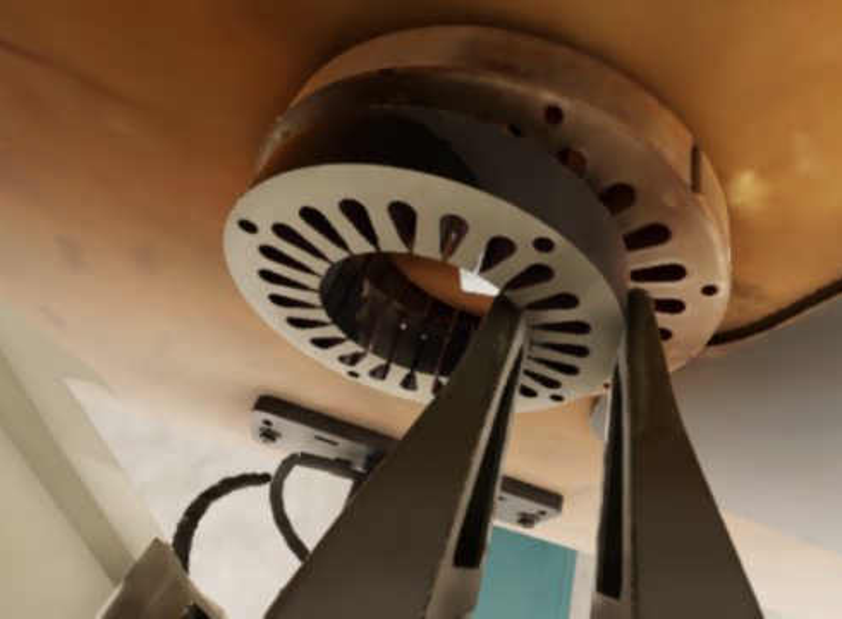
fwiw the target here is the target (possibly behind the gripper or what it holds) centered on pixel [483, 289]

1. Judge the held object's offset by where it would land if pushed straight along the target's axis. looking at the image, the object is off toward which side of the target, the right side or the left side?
the left side
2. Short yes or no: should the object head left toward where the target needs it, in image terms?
No
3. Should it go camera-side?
No.
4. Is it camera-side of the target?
Yes.
